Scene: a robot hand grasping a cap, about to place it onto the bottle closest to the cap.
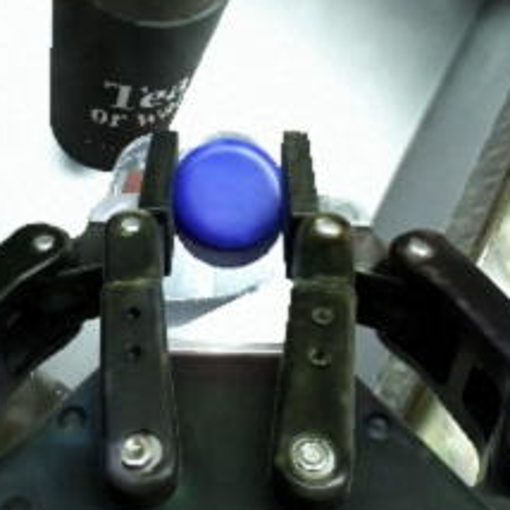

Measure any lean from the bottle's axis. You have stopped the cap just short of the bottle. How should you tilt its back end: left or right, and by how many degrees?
Right, 14°
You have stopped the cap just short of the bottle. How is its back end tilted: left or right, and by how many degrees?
Left, 14°
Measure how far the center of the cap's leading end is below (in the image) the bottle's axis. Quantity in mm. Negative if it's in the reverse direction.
15.3
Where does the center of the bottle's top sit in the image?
(233, 169)
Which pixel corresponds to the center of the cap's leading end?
(228, 213)
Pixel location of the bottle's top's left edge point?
(191, 166)
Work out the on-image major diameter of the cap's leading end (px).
111 px
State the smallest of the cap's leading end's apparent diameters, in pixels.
107 px
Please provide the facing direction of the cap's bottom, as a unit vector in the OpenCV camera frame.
[0.04, 0.36, 0.93]
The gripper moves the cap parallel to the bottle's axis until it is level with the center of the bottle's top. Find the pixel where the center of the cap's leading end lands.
(223, 218)
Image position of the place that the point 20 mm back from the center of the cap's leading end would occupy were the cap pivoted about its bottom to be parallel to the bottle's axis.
(247, 194)
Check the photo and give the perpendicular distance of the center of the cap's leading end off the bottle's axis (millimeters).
15.7 mm
